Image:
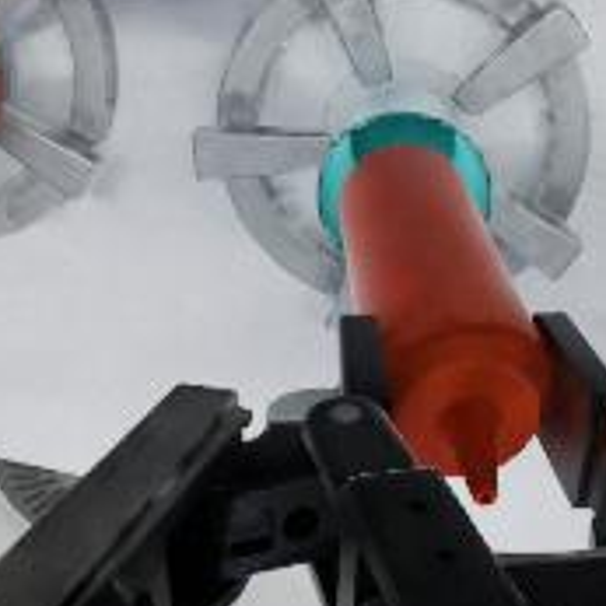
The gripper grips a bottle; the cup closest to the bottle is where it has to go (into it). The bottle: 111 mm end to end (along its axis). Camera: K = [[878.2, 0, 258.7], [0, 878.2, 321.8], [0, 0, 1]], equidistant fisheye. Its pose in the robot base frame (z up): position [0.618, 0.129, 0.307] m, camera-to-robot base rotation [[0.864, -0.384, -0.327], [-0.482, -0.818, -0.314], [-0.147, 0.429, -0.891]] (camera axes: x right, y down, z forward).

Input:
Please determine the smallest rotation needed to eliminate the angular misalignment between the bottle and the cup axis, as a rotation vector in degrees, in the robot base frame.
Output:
[-9, -4, 0]

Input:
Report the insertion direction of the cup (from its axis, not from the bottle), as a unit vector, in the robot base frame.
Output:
[0.00, 0.00, -1.00]

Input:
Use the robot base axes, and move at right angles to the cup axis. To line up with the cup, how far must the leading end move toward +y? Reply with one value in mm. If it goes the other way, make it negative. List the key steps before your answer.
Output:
Move to the right ≈ 0.2 mm, along [0.91, -0.42, 0.00]
Move away from the viewer ≈ -0.3 mm, along [-0.42, -0.91, 0.00]
y: 0.2 × -0.42 + -0.3 × -0.91 = 0.2 mm
Final answer: 0.2

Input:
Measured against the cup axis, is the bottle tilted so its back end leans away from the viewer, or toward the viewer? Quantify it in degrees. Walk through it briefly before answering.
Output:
Leading end at (403, 204)
50 mm back along its center line: (434, 301)
If it were straight, that would be at (404, 277)
The difference has a component of 25.7 px away from the viewer
At about 4.33 px/mm, that's 25.7 / 4.33 = 5.9 mm
Its back end leans asin(5.9 / 50) = 7° that way, so its leading end points toward the viewer
Final answer: Away, 7 degrees

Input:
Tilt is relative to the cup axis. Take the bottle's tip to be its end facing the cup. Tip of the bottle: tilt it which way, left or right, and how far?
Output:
7° to the right

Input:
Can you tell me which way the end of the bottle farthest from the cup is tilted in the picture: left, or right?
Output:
Right

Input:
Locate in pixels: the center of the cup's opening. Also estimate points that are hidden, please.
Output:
(404, 198)

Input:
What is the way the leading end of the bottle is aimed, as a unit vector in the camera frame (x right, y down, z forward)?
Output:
[0.01, -0.53, 0.85]

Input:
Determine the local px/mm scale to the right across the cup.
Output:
3.7

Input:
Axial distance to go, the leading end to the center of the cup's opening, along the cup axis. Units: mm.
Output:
Can't tell exactly at this size: probably 1 to 26 mm. A closer look would help.

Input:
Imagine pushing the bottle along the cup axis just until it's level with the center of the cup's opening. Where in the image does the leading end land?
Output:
(403, 199)
